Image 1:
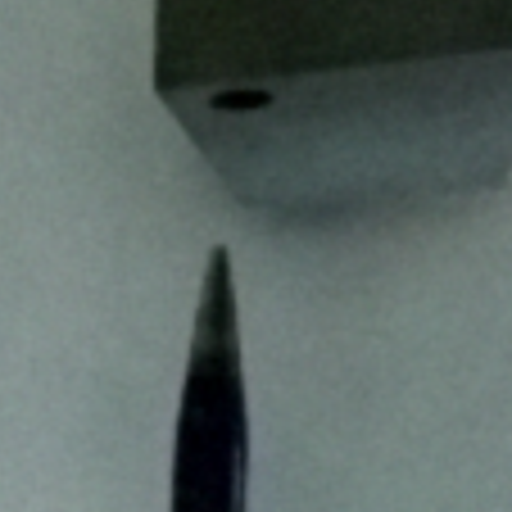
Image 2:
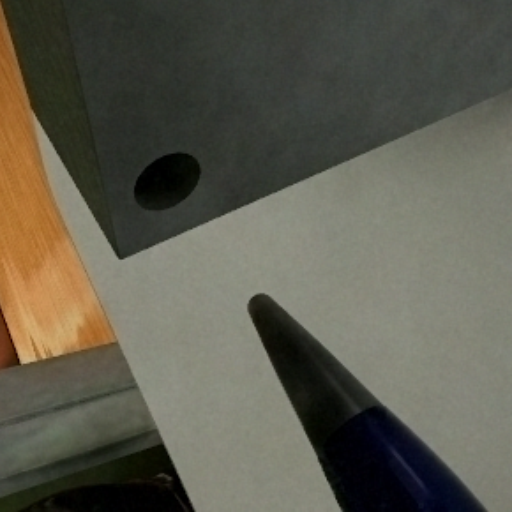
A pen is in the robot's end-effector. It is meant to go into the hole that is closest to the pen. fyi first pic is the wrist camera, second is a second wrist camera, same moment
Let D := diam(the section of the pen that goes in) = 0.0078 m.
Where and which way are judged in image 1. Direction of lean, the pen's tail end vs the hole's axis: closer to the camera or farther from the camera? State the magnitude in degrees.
1° farther
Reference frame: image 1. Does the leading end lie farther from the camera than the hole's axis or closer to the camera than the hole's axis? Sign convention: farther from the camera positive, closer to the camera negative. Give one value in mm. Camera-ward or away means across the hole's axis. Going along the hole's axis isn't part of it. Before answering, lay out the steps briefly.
Image 1: leading end at [218, 246], hole at [240, 100]
Image 2: leading end at [256, 300], hole at [167, 182]
Let g be the gap along the axis, d the offset away from image 1's camera, and s the offset to the right in image 1
s ≈ -2.2 mm
In image 1 it looks 19.7 mm out along the axis: 0.96 g + 0.29 d = 19.7
In image 2 it looks 0.5 mm across the axis (right is positive): 0.88 d + 0.48 s = 0.5
Solving: g = 20.0 mm, d = 1.8 mm
Answer: 1.8
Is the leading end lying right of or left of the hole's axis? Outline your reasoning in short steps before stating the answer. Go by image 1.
Leading end at [218, 246], hole at [240, 100]
Gap along the axis ≈ 20.0 mm
Pushed straight in, it lands at [224, 105]
Its miss has a component of 15.8 px left
Scale that way ≈ 7.06 px/mm
Offset = 15.8 / 7.06 = 2.2 mm
Answer: Left
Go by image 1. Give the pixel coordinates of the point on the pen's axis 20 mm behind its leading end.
[213, 382]
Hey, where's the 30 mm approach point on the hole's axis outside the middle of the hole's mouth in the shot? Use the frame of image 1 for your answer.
[231, 313]
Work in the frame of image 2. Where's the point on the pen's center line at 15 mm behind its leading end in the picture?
[331, 403]
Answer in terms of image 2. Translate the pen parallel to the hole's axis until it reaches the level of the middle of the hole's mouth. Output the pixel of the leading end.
[179, 192]
